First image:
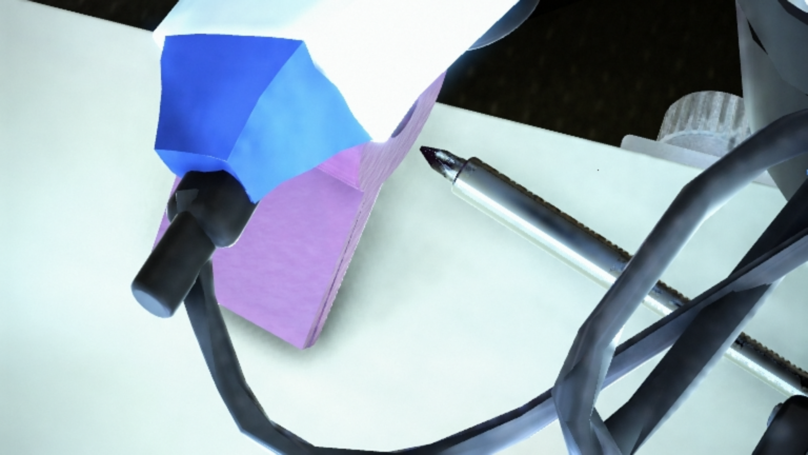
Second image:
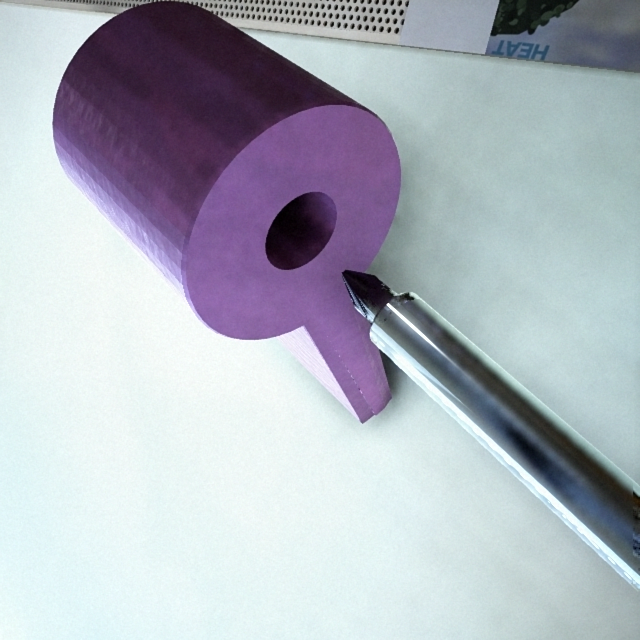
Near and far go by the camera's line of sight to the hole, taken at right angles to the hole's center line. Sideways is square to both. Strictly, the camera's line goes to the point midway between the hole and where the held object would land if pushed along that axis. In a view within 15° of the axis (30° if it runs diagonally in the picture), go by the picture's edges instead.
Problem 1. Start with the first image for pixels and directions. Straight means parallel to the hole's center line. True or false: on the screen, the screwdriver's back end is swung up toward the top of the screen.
False

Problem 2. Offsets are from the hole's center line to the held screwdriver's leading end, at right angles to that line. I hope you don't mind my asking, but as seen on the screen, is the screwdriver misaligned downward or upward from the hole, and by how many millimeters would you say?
Downward, 6 mm

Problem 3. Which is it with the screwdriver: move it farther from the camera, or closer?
Move it closer to the camera, 4 mm.

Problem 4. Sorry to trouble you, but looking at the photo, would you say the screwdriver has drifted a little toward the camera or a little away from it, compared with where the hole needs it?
away
